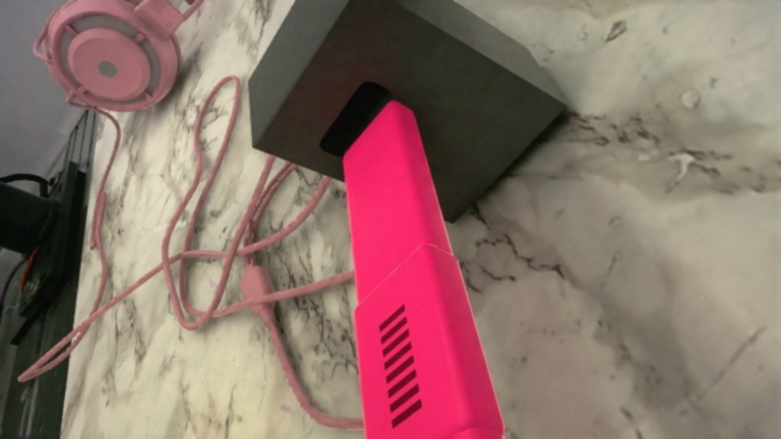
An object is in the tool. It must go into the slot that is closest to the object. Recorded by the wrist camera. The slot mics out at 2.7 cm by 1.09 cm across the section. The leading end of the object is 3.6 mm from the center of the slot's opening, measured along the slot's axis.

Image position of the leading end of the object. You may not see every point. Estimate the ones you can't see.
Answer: (376, 133)
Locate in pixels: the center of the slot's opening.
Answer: (355, 121)
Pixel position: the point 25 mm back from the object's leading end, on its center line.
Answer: (386, 186)
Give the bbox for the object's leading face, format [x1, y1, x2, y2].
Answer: [341, 95, 414, 167]
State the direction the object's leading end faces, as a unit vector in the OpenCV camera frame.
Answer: [-0.12, -0.66, 0.74]
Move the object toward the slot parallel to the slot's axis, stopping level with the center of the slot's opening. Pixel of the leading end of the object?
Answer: (374, 125)
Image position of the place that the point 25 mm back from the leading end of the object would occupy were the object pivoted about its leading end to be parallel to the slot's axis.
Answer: (394, 190)
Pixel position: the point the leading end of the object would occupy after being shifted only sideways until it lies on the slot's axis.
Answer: (357, 128)
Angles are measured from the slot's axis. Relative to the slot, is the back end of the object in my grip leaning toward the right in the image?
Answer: No
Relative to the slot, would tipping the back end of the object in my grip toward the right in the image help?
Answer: Yes
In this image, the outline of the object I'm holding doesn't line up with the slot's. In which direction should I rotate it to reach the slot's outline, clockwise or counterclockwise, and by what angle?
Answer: Counterclockwise, 4°.
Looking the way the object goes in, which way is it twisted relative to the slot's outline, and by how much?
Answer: Clockwise, 4°
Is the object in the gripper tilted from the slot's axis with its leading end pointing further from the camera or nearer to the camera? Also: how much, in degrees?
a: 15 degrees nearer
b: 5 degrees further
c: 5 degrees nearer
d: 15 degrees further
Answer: b
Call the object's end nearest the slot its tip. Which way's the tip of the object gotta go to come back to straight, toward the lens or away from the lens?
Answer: Toward
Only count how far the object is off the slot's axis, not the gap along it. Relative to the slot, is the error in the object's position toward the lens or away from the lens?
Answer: Away from the lens
